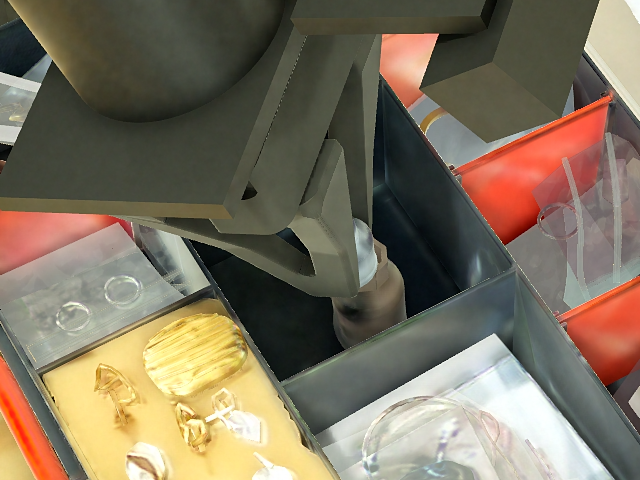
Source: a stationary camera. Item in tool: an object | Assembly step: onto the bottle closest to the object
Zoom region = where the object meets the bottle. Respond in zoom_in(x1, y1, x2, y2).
zoom_in(250, 210, 400, 360)
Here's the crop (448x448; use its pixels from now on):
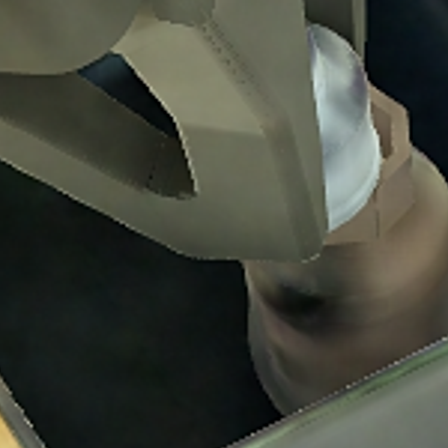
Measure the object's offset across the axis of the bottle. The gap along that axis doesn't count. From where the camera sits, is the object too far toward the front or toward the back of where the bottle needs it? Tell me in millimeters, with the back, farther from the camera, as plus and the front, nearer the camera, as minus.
-4 mm
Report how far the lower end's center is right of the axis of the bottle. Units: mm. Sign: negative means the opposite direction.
-5
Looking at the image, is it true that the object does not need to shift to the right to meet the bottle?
No
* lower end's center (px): (285,165)
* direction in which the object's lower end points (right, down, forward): [0.05, 0.54, 0.84]
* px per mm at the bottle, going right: 11.0
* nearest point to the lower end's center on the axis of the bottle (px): (342,123)
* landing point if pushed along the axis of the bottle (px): (286,179)
